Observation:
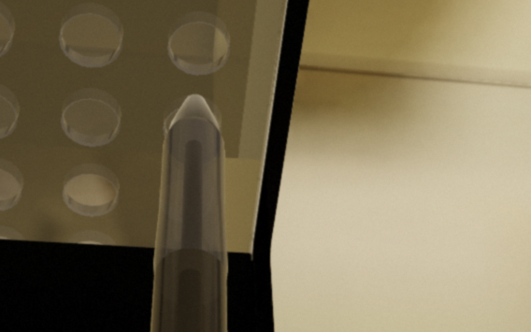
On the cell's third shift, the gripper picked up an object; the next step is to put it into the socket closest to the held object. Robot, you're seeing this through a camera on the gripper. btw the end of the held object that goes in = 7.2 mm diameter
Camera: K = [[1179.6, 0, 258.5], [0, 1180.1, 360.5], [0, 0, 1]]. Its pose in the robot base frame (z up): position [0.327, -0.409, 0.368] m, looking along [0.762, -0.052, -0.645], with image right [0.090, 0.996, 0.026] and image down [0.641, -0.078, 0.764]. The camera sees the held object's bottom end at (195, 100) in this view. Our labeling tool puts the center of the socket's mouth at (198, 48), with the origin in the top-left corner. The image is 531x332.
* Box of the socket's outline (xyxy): [170, 24, 227, 72]
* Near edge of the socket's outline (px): (199, 23)
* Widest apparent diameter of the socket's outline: 57 px
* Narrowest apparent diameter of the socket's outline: 48 px
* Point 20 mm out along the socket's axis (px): (198, 114)
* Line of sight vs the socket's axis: 35.0 degrees
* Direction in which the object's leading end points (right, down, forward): [-0.03, -0.64, 0.77]
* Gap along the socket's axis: 16.2 mm
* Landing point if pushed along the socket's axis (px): (195, 48)
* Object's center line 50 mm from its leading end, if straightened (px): (192, 302)
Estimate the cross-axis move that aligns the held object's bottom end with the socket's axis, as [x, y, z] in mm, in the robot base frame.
[0.2, 0.6, 0.0]
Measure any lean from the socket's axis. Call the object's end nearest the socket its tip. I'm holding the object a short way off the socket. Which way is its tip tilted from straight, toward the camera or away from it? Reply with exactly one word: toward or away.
away
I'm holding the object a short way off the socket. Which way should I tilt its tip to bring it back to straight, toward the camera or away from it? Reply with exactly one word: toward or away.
toward
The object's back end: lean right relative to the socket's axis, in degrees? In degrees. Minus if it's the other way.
-0.3
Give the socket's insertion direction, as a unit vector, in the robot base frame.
[0.00, 0.00, -1.00]
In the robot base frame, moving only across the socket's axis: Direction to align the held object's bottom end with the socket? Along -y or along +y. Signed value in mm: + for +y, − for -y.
0.6
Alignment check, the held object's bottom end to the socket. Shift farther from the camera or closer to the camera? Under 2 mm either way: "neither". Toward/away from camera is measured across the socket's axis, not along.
neither
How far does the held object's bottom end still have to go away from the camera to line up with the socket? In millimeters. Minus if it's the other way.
0.1
